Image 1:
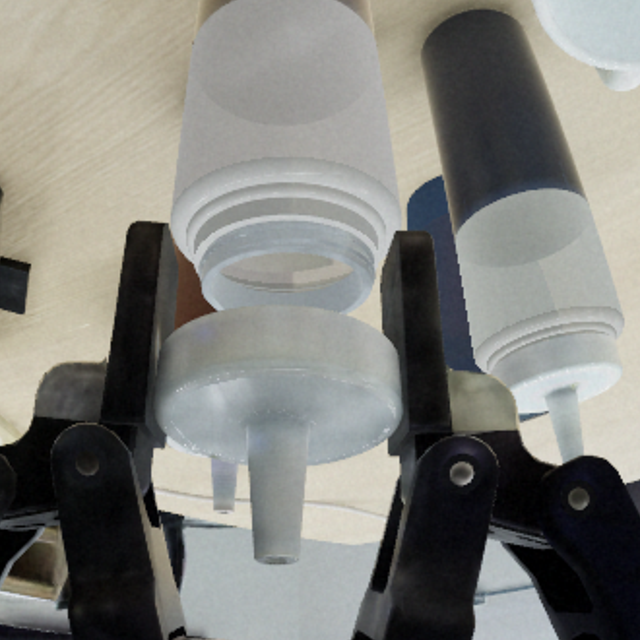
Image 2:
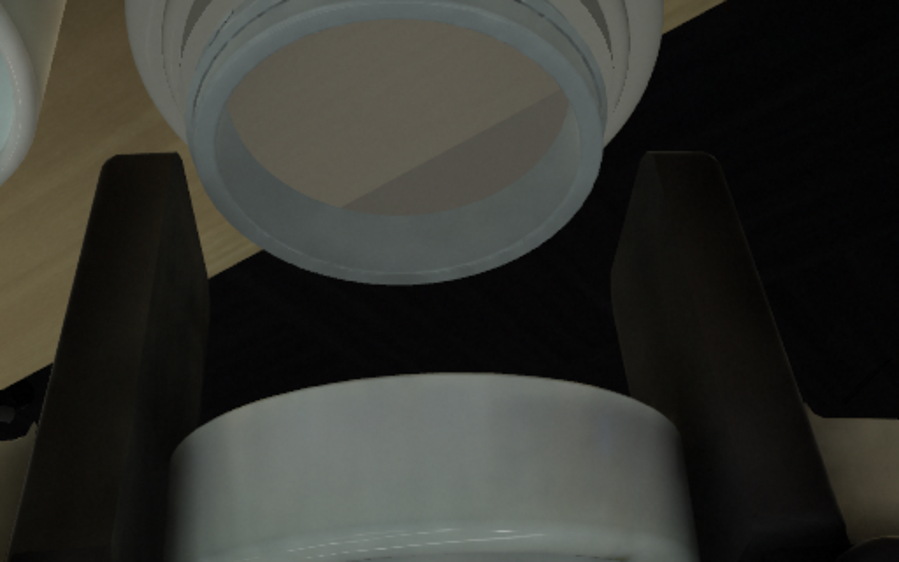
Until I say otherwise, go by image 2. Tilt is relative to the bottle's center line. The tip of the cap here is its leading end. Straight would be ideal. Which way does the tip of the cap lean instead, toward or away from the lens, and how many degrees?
Toward the lens, 8.0°

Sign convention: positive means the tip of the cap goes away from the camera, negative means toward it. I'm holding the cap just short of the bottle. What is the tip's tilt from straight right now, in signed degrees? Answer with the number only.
-8.0

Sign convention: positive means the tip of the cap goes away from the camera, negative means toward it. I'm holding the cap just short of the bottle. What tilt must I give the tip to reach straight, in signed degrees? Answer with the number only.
8.0

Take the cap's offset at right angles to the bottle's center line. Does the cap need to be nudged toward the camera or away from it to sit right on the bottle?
Toward it

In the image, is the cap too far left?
No

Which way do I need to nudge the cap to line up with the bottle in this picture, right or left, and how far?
Left, 2 mm

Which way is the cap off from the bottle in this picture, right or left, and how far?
Right, 2 mm
